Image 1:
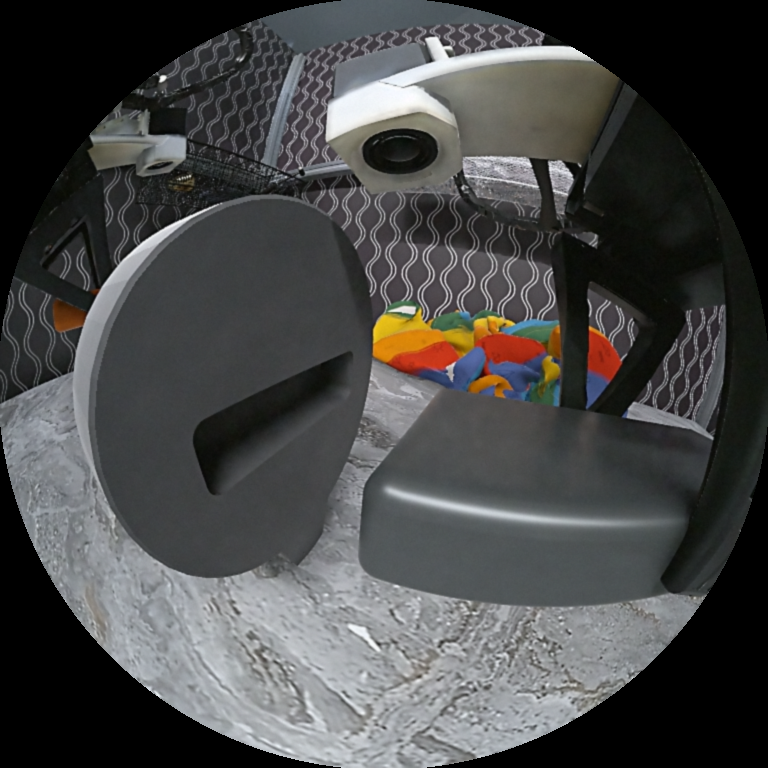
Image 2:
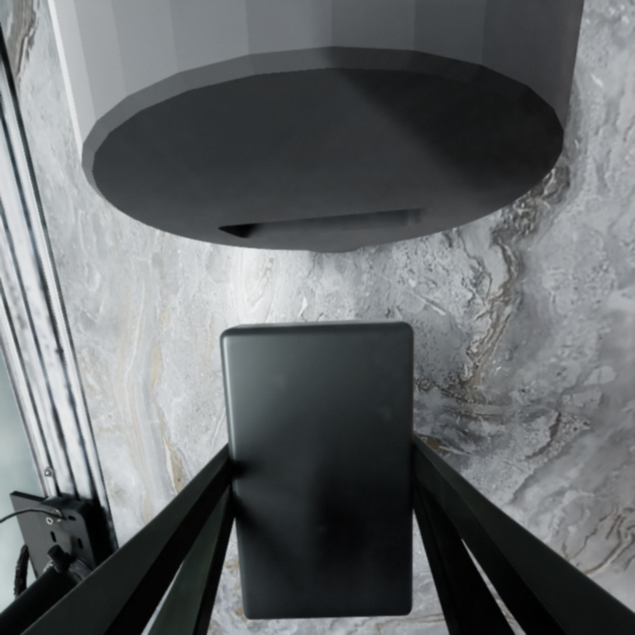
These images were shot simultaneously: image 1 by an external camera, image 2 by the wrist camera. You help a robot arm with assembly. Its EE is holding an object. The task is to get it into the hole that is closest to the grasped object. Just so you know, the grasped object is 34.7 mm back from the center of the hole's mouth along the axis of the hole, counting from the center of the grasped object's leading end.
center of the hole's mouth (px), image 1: (297, 406)
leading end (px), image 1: (412, 444)
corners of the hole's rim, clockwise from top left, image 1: (188, 427), (353, 348), (350, 395), (212, 502)
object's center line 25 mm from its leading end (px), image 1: (516, 463)
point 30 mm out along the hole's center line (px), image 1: (396, 436)
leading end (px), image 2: (316, 322)
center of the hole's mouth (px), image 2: (318, 226)
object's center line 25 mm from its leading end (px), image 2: (318, 386)
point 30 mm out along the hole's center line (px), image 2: (321, 310)
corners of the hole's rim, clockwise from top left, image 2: (212, 227), (436, 206), (416, 225), (243, 238)
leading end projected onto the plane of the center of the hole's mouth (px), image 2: (312, 226)
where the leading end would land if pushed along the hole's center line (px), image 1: (293, 407)
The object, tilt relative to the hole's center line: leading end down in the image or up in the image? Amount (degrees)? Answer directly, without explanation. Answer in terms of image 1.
4° down
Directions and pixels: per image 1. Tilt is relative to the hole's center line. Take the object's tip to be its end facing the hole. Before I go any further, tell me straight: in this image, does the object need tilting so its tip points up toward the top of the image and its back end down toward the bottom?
Yes
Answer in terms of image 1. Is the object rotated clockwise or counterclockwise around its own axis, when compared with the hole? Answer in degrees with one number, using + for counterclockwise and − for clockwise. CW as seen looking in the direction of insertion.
-10
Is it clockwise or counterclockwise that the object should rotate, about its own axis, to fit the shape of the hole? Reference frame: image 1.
counterclockwise
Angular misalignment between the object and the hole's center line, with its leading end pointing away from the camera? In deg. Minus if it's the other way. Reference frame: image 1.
1
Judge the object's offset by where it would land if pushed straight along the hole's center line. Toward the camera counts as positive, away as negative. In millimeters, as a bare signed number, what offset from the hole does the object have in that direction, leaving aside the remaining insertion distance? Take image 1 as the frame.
2.0
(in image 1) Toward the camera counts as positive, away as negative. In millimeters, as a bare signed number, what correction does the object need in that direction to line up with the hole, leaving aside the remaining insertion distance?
-2.0
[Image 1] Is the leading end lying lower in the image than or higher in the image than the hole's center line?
lower
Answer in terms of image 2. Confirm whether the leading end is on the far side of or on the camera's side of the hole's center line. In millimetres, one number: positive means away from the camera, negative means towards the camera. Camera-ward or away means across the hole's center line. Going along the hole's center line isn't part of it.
-0.1
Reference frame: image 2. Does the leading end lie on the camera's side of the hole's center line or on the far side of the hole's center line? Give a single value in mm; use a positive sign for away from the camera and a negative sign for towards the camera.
-0.1
